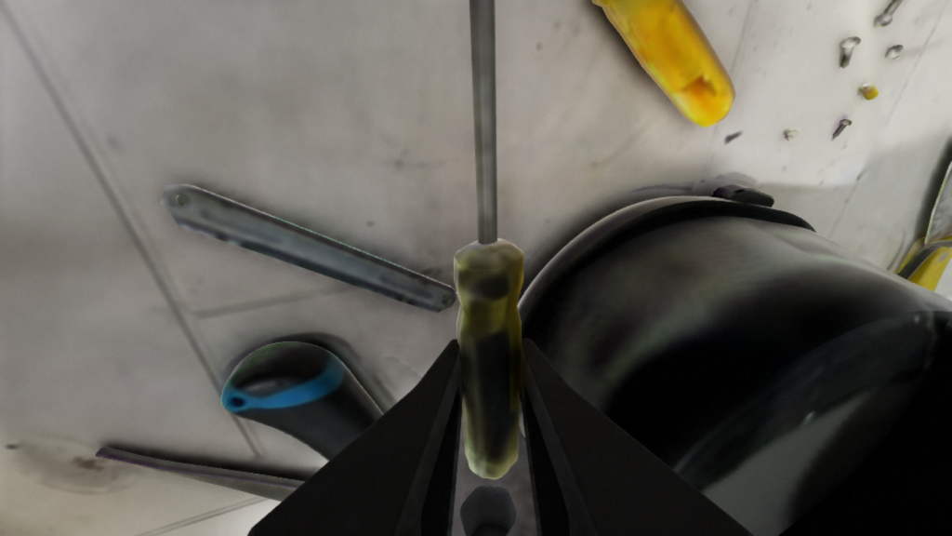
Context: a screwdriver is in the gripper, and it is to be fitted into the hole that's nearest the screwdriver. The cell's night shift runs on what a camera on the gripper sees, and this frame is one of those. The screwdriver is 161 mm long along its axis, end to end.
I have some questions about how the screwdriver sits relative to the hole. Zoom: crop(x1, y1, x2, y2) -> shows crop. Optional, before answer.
crop(380, 286, 630, 536)
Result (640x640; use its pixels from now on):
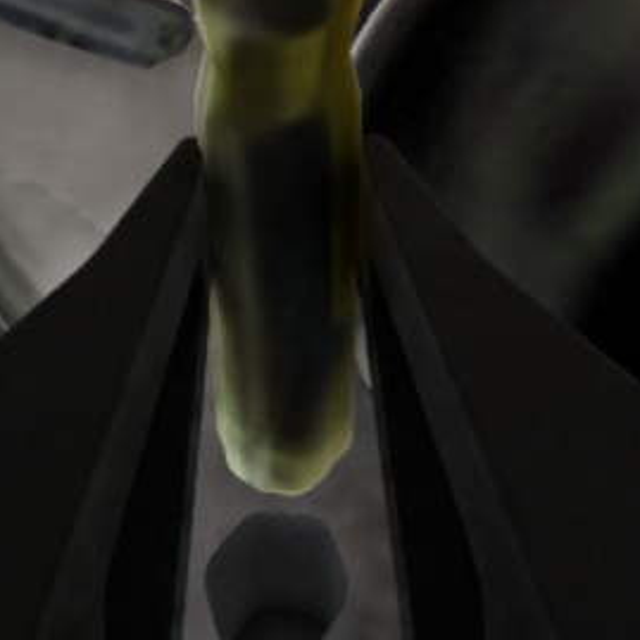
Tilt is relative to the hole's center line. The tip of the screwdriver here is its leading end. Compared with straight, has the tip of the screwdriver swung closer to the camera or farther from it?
closer
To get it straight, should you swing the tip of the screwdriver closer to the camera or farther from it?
farther
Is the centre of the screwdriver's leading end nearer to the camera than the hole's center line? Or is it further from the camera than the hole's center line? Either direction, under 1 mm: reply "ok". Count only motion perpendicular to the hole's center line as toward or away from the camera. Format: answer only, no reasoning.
Further
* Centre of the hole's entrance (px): (275, 580)
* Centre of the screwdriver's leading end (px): (285, 456)
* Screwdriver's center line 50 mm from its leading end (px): (278, 188)
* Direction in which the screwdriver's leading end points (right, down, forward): [0.04, 0.90, 0.43]
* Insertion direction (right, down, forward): [0.04, 0.87, 0.49]
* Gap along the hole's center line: 31.6 mm
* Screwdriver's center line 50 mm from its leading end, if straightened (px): (275, 210)
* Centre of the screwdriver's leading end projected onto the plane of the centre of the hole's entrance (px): (289, 570)
